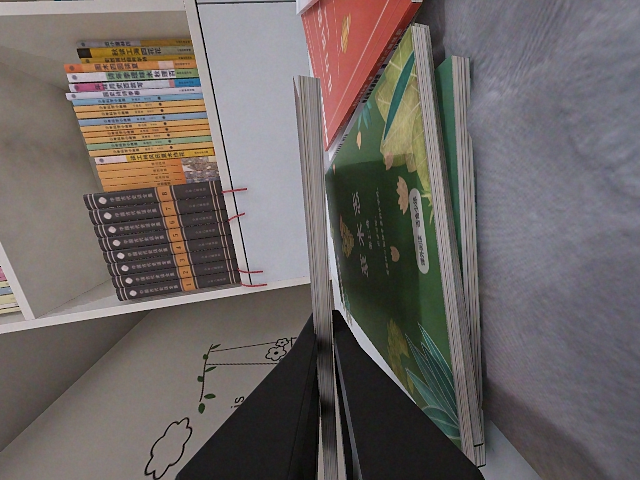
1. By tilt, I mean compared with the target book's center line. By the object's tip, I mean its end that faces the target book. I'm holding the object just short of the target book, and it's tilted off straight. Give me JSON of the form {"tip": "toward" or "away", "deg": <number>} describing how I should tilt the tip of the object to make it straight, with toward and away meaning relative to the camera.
{"tip": "away", "deg": 8}
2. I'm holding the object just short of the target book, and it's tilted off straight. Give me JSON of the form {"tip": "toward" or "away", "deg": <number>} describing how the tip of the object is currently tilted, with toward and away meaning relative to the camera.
{"tip": "toward", "deg": 8}
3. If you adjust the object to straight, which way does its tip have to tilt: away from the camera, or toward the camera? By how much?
Away from the camera, 8 degrees
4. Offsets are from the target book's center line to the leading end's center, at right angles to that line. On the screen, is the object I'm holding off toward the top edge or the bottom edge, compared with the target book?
bottom
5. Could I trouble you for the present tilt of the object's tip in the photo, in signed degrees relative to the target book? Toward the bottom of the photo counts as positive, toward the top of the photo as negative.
+6°
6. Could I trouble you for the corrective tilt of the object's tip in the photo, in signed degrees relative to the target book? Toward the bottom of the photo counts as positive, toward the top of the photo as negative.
-6°
